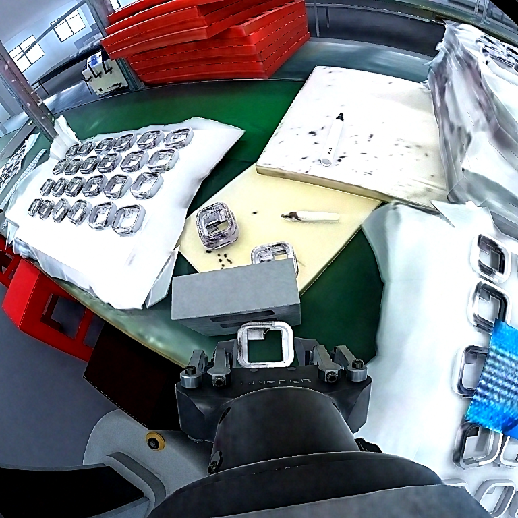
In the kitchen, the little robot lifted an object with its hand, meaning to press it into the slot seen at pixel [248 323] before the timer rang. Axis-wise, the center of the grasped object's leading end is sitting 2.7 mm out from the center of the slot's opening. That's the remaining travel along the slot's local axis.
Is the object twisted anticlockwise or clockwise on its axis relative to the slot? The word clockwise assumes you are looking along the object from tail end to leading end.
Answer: clockwise
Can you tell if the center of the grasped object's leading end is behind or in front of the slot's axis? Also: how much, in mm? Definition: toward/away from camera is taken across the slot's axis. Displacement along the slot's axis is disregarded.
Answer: Can't tell exactly from this view: somewhere between 15 mm in front and 3 mm behind. A closer look or another angle would help.
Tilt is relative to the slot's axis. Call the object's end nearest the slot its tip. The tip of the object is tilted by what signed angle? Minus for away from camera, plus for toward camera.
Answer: +2°
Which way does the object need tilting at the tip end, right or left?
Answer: Left
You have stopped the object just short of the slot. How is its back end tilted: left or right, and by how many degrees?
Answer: Left, 4°
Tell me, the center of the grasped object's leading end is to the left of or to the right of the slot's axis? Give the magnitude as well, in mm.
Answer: 15 mm right
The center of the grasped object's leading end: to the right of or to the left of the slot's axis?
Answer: right
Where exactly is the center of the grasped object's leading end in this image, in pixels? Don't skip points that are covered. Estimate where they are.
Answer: [264, 321]
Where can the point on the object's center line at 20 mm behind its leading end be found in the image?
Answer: [265, 343]
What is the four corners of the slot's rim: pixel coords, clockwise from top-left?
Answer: [217, 324], [276, 317], [278, 321], [223, 328]
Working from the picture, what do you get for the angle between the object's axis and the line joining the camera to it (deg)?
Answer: 79
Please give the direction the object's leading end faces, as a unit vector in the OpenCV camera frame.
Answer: [-0.02, -0.91, 0.41]
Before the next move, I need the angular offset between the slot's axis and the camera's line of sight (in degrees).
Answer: 77
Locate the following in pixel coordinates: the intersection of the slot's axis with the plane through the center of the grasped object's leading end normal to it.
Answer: [248, 326]
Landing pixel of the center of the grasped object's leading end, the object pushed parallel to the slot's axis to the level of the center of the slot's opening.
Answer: [264, 318]
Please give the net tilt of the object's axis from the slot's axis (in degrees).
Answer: 5
